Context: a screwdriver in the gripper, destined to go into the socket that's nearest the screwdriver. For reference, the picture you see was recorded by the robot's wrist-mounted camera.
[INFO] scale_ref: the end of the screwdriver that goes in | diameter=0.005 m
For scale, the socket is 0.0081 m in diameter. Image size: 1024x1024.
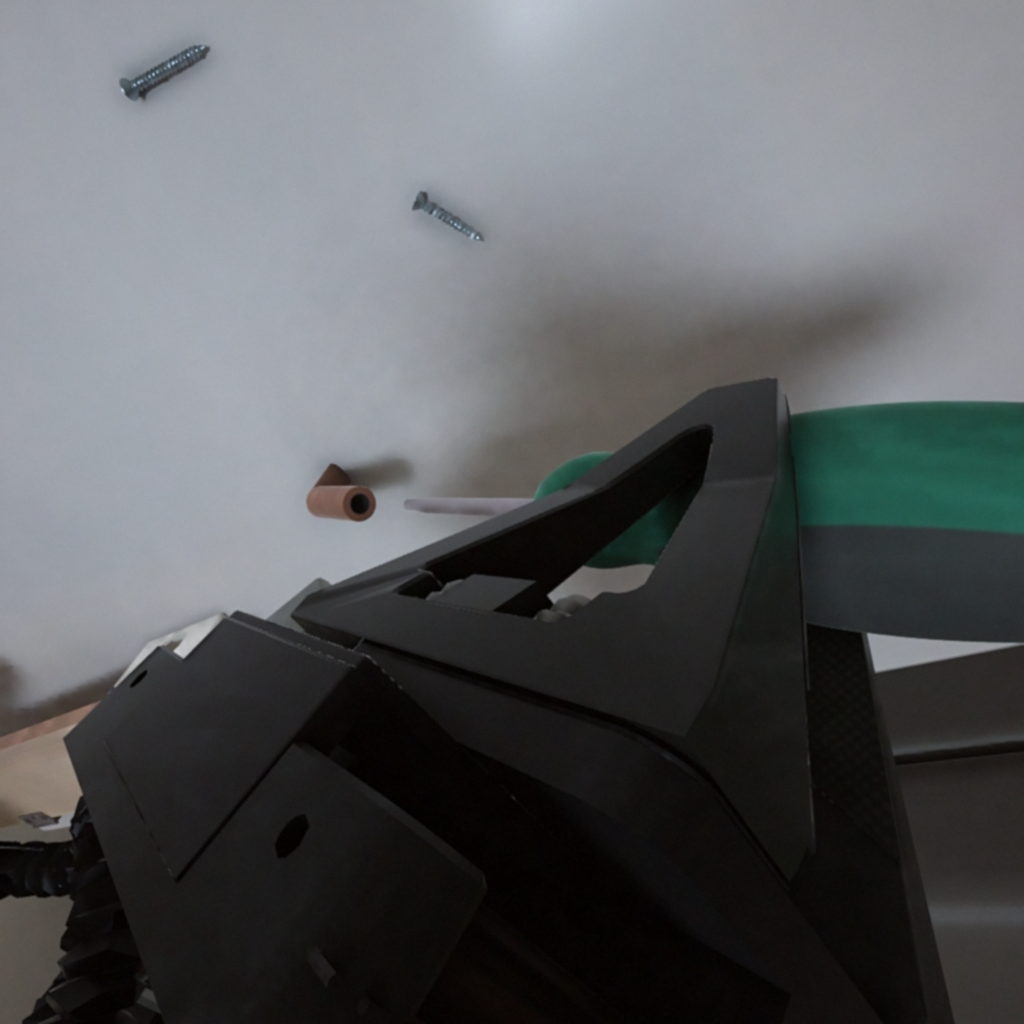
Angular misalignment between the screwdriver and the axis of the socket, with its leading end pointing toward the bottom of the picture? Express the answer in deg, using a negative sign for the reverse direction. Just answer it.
+0.8

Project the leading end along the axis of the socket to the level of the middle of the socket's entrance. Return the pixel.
(351, 501)

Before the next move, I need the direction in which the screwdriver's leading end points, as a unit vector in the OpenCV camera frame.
[-0.63, -0.02, 0.78]

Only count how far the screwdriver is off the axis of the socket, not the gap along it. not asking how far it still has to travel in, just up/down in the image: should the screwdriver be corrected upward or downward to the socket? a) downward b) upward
a

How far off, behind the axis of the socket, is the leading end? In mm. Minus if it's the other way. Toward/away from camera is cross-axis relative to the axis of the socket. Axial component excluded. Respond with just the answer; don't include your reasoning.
-3.8

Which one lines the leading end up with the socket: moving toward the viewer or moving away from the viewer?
away

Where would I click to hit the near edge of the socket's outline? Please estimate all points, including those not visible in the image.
(350, 503)

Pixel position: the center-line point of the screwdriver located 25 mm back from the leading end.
(444, 505)

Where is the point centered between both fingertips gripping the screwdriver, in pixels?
(778, 471)

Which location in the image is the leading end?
(404, 504)

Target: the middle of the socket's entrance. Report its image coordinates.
(359, 504)

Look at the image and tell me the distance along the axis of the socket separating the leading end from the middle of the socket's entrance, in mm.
43.4

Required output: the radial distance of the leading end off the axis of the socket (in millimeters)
3.8
